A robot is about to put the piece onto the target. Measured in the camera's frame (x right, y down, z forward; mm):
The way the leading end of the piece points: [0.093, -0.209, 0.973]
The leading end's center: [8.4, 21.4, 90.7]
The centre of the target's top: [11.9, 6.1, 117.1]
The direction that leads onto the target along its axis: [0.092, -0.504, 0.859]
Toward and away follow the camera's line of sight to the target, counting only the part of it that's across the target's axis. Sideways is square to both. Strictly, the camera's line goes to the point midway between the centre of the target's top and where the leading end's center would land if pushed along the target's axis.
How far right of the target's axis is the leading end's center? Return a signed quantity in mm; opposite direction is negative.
-1
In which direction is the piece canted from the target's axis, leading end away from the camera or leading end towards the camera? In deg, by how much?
Away, 18°
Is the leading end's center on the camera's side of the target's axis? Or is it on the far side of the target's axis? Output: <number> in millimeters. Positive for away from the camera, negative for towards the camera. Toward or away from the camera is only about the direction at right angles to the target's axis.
0
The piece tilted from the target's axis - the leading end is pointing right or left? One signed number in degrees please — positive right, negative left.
0
